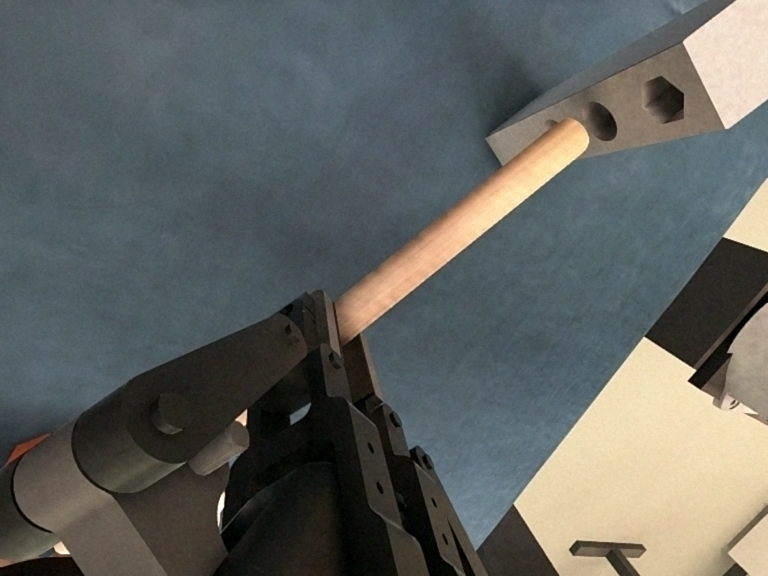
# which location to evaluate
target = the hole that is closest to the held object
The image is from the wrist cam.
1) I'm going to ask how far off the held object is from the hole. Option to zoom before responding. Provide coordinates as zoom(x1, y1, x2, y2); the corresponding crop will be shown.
zoom(430, 30, 660, 260)
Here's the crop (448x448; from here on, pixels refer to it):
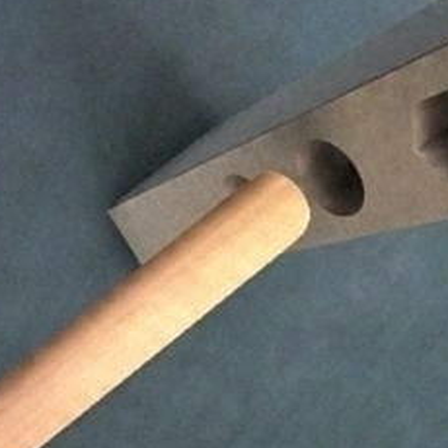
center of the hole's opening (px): (329, 179)
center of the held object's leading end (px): (284, 199)
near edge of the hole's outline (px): (352, 161)
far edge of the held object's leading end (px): (267, 212)
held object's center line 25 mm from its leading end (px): (184, 280)
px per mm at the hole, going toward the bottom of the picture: 5.1
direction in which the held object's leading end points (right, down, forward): [0.78, -0.63, 0.03]
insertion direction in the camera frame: [0.80, -0.60, -0.03]
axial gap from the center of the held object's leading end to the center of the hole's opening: 10.9 mm
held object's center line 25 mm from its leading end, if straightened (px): (179, 279)
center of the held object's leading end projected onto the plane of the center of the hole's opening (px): (330, 164)
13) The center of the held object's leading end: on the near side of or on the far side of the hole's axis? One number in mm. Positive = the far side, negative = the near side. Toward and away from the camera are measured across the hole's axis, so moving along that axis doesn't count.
-2.9
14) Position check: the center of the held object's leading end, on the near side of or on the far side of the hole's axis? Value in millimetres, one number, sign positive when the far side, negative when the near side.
-2.9
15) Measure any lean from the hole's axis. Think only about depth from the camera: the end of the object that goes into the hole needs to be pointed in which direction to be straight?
Toward the camera
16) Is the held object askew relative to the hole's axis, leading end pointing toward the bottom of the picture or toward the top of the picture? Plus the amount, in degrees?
2° up
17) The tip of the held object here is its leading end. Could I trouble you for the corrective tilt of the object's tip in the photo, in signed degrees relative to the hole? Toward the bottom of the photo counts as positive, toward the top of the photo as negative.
+2°
